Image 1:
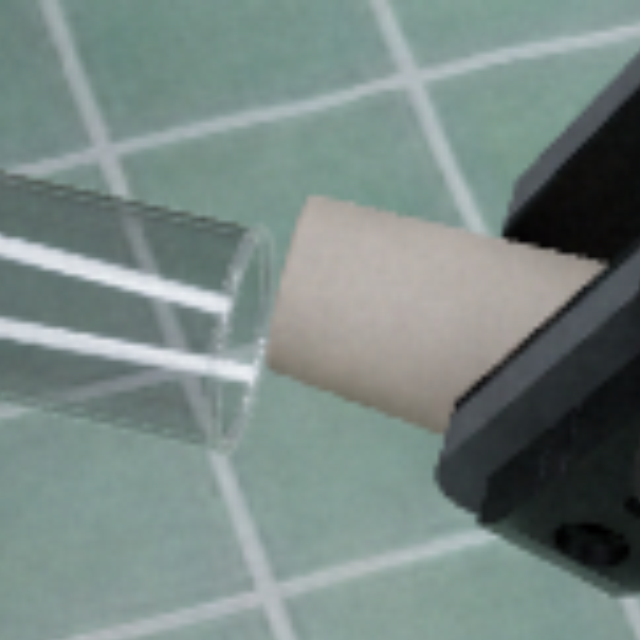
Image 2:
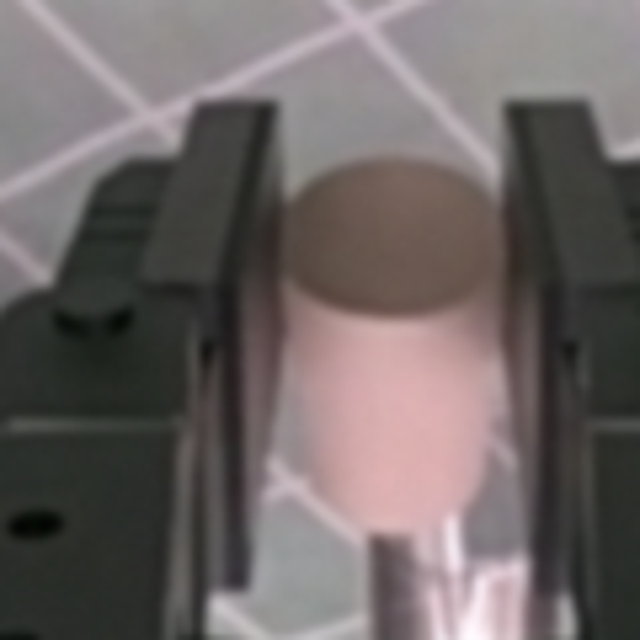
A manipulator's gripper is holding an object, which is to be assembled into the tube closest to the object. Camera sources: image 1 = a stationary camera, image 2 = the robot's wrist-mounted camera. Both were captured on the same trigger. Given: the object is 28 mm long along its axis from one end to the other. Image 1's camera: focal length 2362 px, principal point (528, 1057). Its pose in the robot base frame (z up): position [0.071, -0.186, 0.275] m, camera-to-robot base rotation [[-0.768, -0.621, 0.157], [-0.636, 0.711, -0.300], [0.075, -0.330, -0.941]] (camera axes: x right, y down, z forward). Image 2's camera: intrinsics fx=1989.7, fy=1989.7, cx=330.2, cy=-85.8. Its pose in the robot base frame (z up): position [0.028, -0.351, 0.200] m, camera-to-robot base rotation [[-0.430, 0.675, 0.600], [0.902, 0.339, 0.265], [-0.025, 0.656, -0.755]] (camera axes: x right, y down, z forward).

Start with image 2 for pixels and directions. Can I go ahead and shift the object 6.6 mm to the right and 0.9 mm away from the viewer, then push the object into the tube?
Not yet. Swing the object's tail end 7.3° toward the viewer, pivoting on its leading end. Then make that move, and slide it straight in.
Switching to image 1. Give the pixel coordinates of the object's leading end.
(286, 281)
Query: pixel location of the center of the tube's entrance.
(248, 343)
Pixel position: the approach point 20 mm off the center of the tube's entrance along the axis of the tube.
(471, 393)
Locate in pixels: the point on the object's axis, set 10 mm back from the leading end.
(395, 315)
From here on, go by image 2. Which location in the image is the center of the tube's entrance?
(470, 470)
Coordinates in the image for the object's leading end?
(395, 466)
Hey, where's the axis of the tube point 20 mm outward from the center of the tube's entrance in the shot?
(475, 332)
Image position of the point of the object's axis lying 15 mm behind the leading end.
(393, 345)
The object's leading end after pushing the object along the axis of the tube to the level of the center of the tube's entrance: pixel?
(395, 477)
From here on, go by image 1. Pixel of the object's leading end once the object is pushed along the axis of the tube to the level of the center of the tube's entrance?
(267, 277)
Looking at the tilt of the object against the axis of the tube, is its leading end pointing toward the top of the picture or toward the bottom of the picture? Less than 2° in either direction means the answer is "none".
up
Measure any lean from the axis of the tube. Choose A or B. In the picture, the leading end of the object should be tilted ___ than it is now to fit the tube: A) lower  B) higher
A
